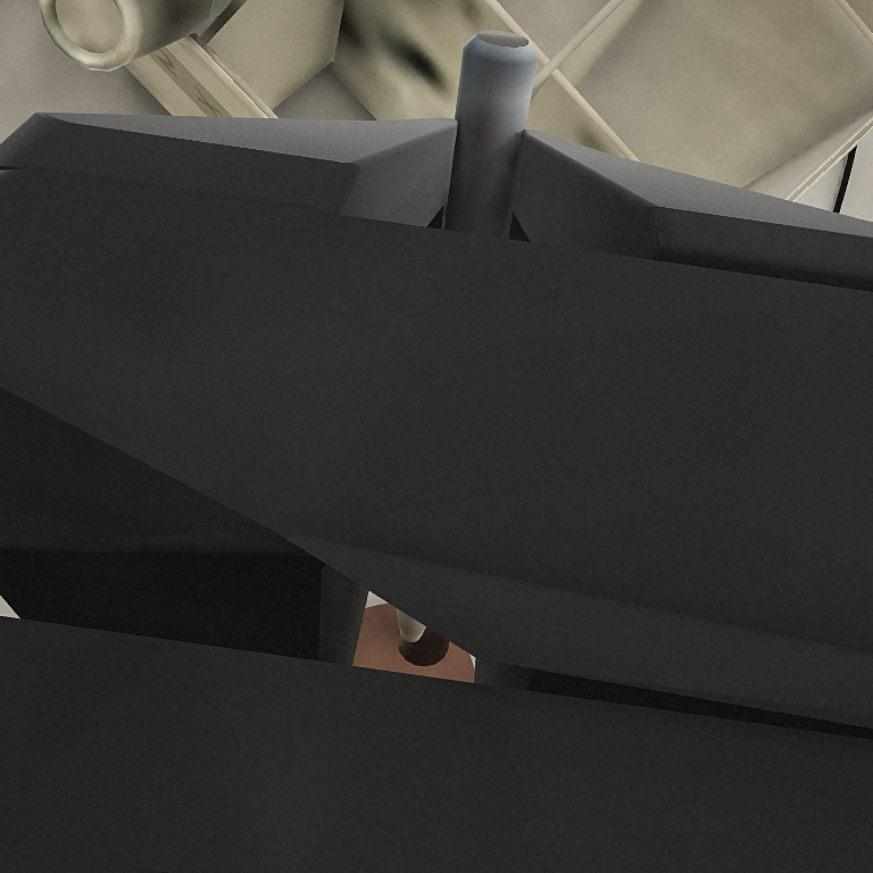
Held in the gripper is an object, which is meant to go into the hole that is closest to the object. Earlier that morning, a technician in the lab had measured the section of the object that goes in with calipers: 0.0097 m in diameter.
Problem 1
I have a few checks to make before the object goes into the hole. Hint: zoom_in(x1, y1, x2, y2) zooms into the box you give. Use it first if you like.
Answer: zoom_in(360, 570, 480, 690)
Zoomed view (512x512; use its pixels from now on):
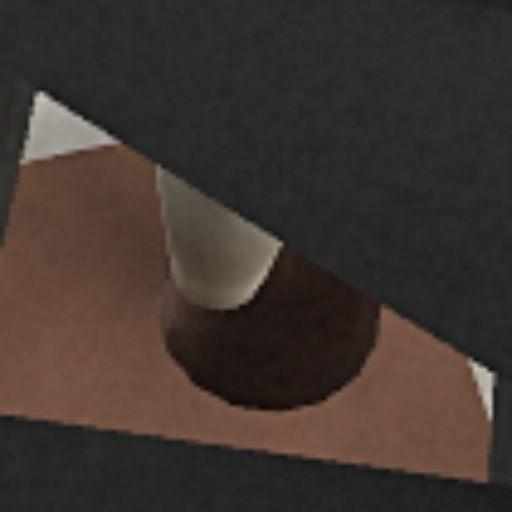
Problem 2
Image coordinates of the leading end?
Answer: (217, 271)
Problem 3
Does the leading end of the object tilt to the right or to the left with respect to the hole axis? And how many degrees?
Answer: 0.0°
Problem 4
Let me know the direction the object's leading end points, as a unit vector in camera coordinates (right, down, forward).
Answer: [-0.11, 0.73, 0.67]
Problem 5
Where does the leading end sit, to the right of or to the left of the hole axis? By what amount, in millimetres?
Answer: Left, 3 mm
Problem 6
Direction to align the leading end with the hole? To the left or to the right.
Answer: Right
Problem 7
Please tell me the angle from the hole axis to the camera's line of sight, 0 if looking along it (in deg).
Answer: 27.9°
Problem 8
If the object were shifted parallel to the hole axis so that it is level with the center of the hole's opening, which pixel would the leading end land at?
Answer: (213, 298)
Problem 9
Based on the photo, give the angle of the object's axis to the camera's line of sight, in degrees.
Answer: 33.7°
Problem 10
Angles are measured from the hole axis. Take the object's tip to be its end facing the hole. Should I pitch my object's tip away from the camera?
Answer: Yes.
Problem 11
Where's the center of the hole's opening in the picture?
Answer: (269, 307)
